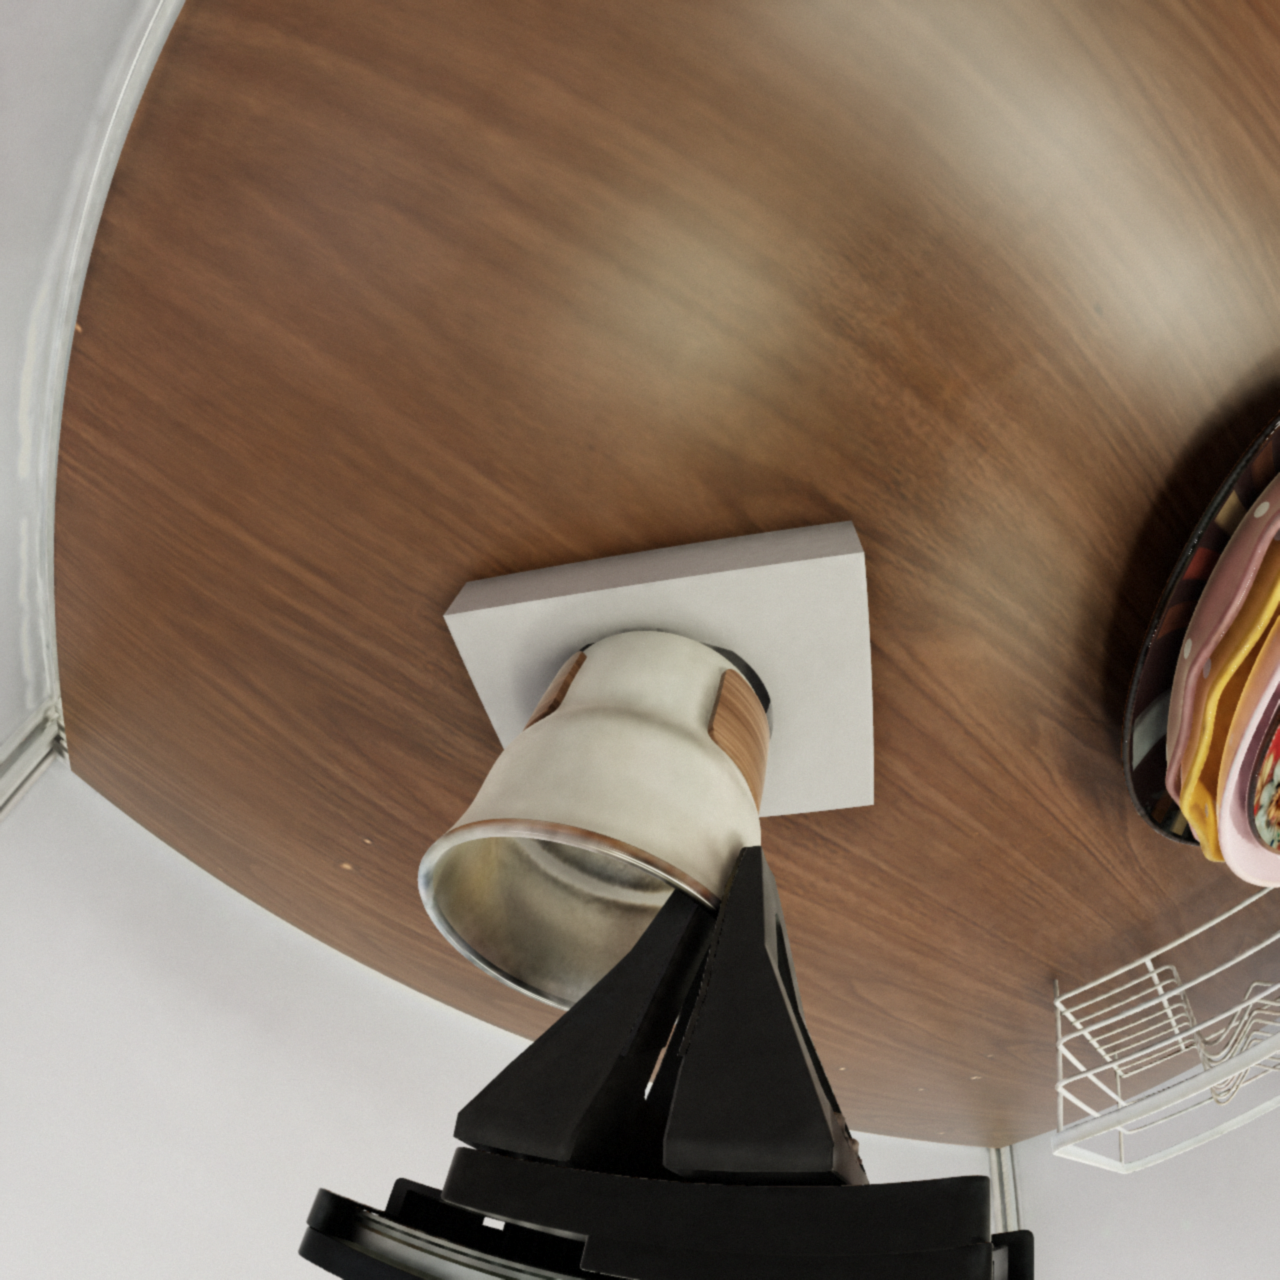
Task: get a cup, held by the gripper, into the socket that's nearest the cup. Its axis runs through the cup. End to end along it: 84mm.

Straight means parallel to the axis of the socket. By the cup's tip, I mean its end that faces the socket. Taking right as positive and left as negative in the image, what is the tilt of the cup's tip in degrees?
7°

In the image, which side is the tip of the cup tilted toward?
Right

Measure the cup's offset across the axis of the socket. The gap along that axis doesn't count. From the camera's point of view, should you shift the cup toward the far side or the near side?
The far side

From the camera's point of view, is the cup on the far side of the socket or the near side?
The near side

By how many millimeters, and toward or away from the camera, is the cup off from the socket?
4.8 mm toward the camera.
